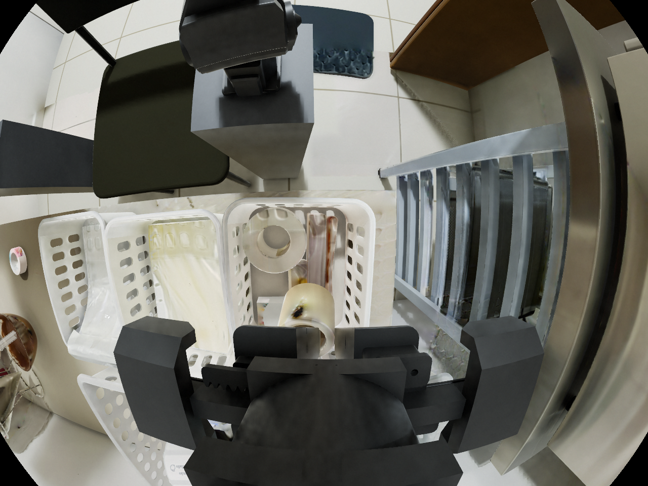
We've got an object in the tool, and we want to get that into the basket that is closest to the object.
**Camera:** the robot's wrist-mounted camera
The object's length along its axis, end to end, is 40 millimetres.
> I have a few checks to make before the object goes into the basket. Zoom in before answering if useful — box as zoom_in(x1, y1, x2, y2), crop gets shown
zoom_in(130, 130, 450, 450)
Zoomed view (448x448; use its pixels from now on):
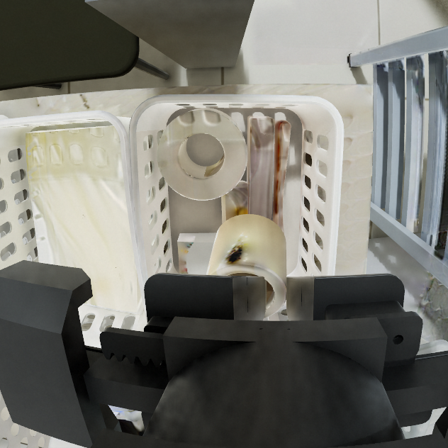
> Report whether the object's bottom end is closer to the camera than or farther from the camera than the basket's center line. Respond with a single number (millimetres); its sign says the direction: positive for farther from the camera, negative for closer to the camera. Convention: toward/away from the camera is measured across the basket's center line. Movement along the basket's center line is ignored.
2.1
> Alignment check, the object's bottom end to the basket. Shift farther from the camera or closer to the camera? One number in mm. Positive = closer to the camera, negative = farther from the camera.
2.1
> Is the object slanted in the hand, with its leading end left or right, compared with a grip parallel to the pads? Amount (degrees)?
0.0°
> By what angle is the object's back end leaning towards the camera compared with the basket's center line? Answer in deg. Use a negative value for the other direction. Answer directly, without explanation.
-13.7
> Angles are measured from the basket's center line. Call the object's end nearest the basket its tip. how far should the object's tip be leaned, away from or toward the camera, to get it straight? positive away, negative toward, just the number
+13.7°
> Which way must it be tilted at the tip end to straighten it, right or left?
left
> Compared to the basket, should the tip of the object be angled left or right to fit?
Left.
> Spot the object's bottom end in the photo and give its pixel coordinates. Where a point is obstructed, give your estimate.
(250, 243)
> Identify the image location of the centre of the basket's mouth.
(237, 234)
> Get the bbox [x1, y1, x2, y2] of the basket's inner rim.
[134, 102, 339, 337]
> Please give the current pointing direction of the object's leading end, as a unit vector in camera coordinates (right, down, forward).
[0.02, -0.41, 0.91]
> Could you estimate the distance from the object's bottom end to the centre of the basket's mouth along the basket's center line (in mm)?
10.8
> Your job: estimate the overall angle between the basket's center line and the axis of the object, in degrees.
16.6
